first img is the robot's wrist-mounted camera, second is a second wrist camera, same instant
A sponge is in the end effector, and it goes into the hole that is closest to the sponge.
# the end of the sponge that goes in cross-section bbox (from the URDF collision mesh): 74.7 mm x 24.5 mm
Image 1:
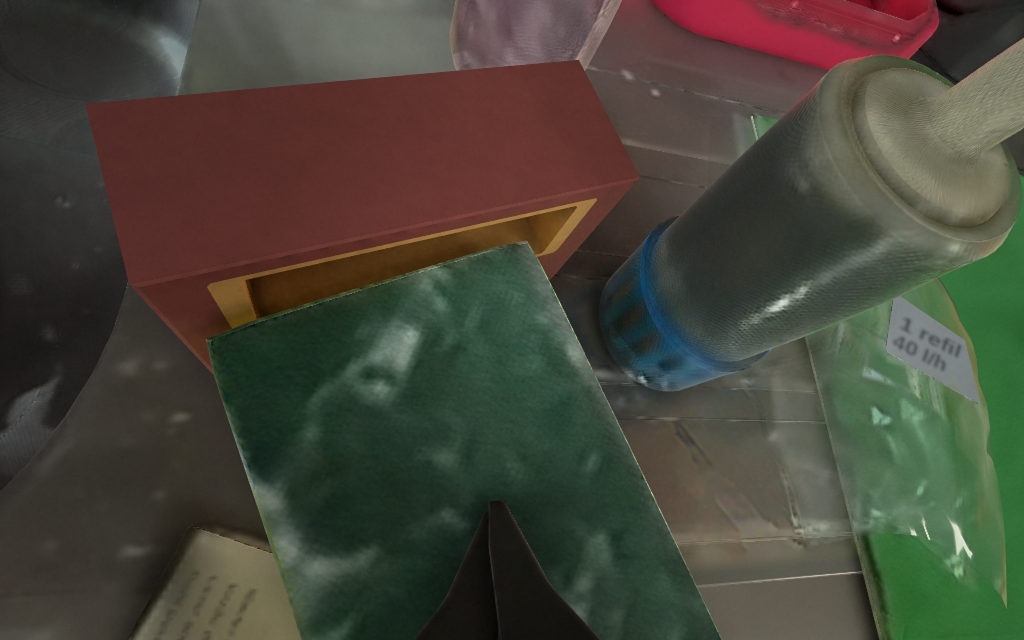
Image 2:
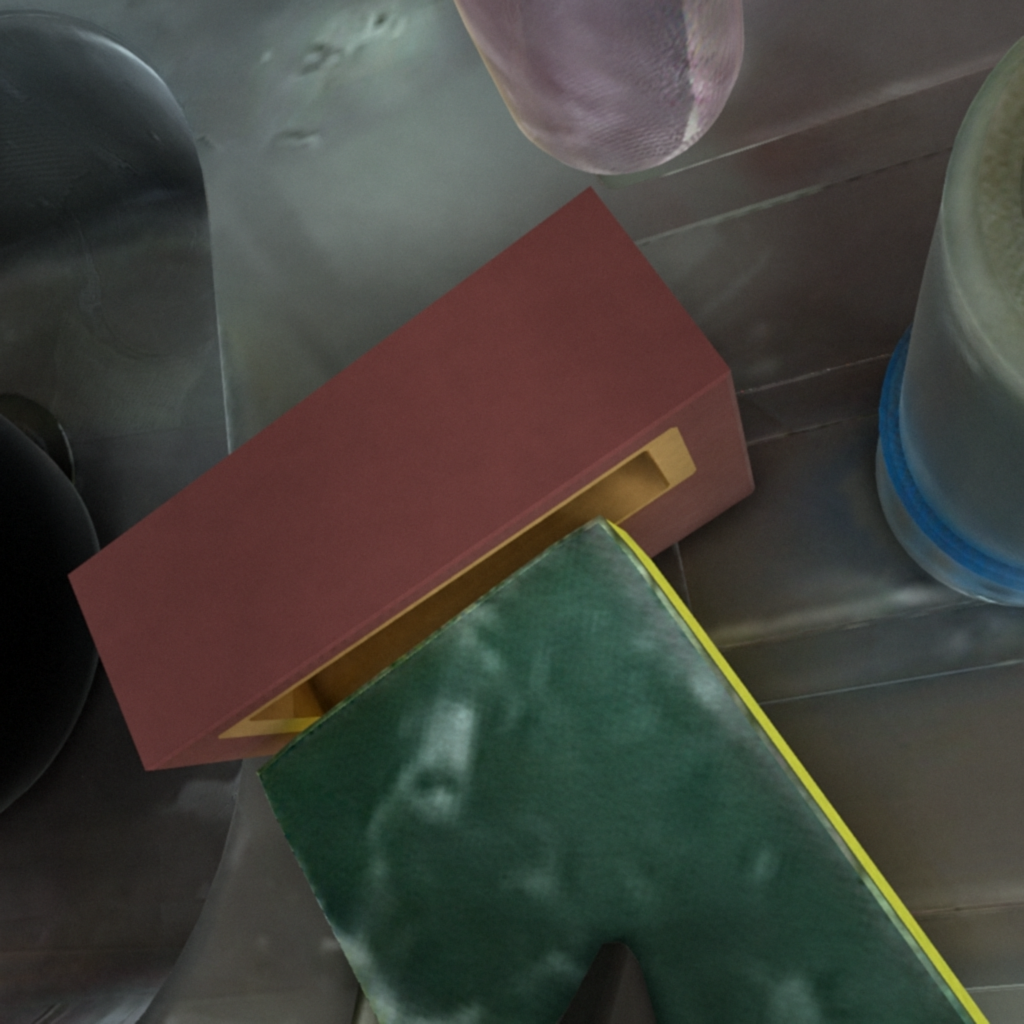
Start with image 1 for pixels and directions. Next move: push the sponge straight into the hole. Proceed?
Not yet. Swing the sponge's back end 2° towards the camera, pivoting on its leading end. Shift the sponge 12.0 mm right and 6.3 mm towards the camera. Then push it straight in.
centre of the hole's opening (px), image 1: (424, 264)
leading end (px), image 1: (381, 296)
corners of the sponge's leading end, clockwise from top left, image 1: (202, 332), (526, 234), (501, 273), (230, 361)
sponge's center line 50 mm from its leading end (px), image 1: (462, 493)
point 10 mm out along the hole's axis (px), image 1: (438, 301)
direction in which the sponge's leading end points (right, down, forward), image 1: [-0.41, -0.90, 0.18]
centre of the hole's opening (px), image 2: (467, 598)
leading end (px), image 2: (443, 643)
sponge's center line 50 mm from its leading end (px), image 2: (604, 906)
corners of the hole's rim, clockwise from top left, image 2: (245, 721), (647, 448), (671, 485), (327, 716)
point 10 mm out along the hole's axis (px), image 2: (497, 650)
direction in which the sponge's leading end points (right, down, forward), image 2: [-0.53, -0.79, 0.30]
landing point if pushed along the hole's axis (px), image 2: (438, 634)
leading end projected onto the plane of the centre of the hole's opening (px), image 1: (379, 290)
